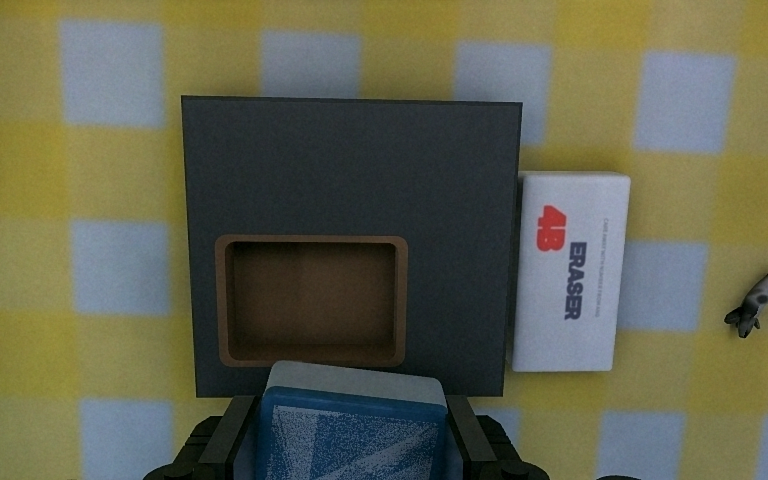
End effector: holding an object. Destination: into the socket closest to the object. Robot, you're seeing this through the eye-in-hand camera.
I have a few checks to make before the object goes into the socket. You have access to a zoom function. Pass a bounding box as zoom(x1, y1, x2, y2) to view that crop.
zoom(130, 90, 520, 480)
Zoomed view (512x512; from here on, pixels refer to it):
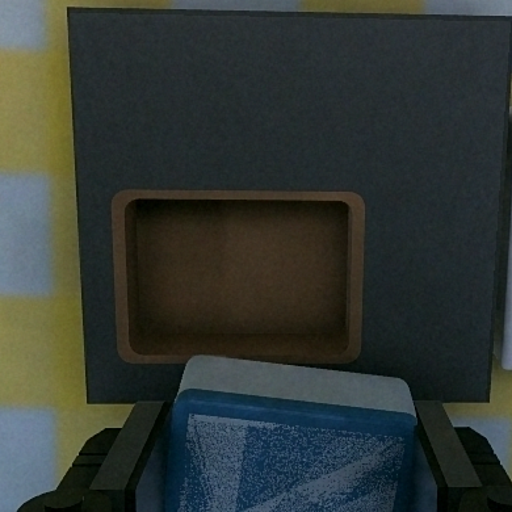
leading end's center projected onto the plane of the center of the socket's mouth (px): (289, 418)
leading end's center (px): (289, 433)
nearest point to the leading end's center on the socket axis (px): (237, 289)

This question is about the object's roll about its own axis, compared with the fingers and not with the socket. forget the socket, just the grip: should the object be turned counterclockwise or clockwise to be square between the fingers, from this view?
counterclockwise

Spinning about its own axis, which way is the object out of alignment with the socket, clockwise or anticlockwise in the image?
It's out clockwise.

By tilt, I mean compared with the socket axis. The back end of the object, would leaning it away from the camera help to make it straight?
No

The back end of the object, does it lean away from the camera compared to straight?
Yes

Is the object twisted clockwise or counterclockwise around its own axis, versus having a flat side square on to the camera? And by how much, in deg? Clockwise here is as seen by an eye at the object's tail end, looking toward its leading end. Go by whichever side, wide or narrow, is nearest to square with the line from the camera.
7° clockwise

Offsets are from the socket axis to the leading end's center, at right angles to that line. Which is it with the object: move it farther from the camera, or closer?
Move it closer to the camera, 29 mm.

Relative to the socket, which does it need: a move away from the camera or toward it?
toward
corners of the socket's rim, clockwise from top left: (123, 198), (352, 200), (348, 355), (129, 355)
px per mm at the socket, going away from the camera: 4.9
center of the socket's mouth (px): (239, 279)
